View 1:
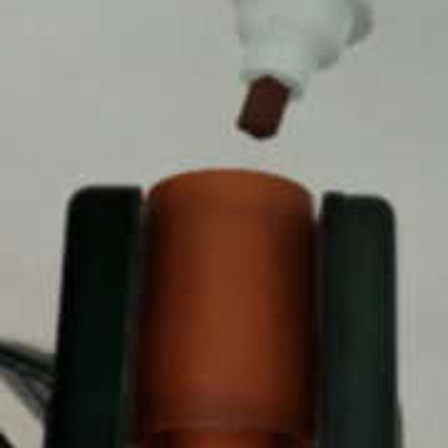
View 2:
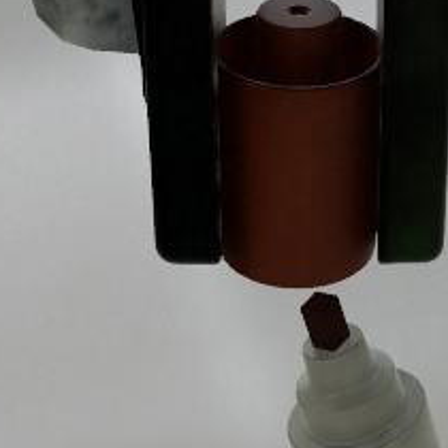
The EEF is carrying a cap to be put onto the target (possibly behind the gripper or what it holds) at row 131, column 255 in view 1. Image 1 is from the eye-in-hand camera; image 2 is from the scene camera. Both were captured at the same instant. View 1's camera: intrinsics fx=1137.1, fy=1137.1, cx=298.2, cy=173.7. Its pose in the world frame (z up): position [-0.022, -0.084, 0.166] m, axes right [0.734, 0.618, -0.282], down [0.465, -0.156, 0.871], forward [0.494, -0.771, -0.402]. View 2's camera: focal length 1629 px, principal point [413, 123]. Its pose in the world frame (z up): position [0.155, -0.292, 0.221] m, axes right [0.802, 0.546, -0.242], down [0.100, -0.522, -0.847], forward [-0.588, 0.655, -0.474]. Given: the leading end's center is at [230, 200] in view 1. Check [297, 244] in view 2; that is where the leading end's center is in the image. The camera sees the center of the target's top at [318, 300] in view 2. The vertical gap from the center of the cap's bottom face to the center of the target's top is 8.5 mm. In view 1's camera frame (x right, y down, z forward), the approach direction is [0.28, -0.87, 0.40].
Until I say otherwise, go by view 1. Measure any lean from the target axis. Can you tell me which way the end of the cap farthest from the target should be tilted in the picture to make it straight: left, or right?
Left
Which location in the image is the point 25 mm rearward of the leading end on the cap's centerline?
[224, 437]
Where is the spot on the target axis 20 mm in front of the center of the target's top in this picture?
[197, 298]
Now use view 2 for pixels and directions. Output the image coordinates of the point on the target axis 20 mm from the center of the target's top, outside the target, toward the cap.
[270, 160]
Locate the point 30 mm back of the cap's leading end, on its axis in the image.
[299, 12]
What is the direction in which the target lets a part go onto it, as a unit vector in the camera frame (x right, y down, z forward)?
[0.24, 0.85, 0.47]
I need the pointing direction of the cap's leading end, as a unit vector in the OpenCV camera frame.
[-0.04, 0.87, 0.49]
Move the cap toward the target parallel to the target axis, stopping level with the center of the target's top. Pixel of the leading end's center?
[316, 302]
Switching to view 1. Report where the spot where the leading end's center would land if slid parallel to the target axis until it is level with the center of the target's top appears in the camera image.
[253, 132]
